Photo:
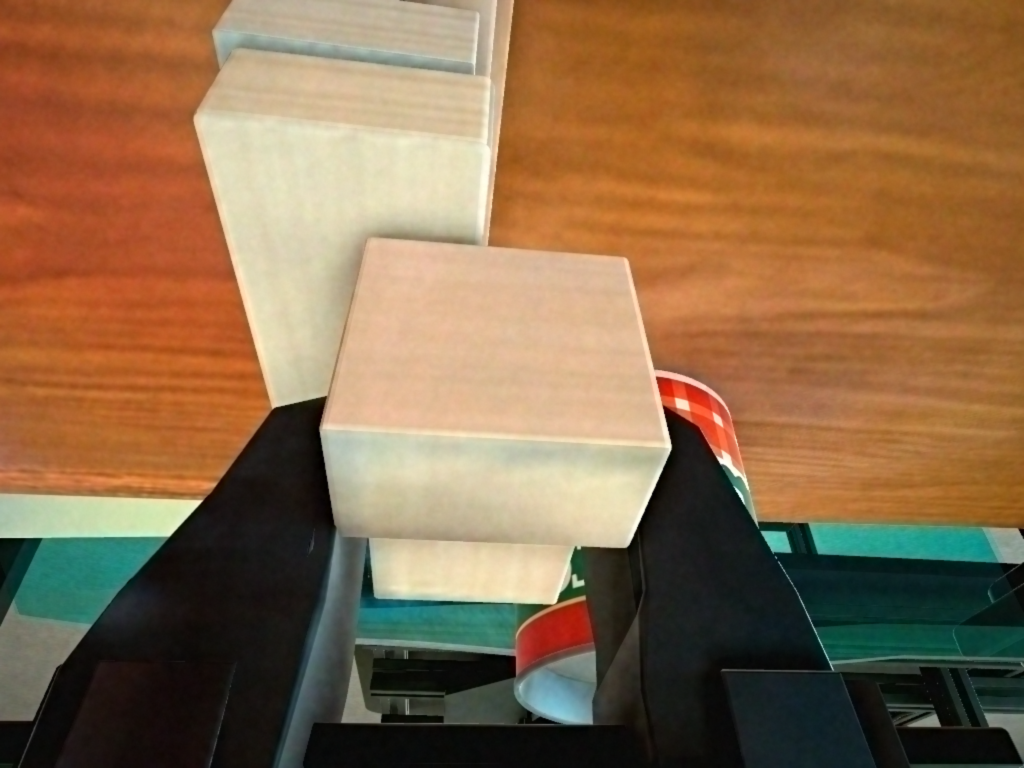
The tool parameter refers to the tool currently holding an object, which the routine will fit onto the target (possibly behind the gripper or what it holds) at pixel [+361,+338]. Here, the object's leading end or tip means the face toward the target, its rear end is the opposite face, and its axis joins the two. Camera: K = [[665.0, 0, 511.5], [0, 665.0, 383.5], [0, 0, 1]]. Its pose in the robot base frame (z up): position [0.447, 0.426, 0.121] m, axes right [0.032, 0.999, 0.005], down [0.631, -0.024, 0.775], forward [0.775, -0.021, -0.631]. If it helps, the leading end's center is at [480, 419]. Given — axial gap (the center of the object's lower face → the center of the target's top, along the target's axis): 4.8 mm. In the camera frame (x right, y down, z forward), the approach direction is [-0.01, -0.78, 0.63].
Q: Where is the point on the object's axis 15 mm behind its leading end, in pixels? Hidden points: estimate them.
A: [478, 507]
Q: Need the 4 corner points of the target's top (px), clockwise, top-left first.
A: [182, 110], [496, 141], [462, 467], [280, 456]
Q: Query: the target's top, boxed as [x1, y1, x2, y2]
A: [182, 110, 496, 467]
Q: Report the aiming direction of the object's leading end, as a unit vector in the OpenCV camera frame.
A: [-0.02, -0.72, 0.70]
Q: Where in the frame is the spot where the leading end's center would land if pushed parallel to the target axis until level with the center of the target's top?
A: [481, 393]
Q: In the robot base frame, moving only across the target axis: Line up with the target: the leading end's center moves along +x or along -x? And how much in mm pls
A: 12 mm -x
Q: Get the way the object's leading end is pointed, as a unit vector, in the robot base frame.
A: [0.09, -0.01, -1.00]
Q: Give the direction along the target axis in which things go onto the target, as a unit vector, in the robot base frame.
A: [0.00, 0.00, -1.00]
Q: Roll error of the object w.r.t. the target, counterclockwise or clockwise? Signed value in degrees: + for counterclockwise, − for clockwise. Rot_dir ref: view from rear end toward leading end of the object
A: 1
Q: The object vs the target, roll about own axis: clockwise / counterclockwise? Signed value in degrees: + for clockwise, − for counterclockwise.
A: -1
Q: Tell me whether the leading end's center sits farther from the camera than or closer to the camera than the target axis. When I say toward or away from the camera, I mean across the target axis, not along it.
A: farther
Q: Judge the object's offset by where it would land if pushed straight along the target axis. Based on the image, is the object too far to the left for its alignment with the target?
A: No
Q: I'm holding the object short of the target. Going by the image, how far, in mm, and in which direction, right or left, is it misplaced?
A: 17 mm, right
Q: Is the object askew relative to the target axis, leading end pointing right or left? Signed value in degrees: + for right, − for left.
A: 0
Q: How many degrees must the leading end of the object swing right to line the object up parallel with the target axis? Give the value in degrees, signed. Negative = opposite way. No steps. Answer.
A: 0
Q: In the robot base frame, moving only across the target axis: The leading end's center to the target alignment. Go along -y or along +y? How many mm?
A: 15 mm -y
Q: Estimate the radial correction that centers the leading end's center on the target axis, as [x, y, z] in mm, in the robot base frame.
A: [-12.4, -15.3, 0.0]
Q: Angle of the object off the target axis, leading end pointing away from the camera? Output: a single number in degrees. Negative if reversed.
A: 5
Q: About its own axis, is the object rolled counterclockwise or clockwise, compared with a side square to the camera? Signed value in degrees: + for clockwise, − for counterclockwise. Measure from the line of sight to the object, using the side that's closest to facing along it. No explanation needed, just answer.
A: 3
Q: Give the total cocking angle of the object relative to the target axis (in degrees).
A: 5
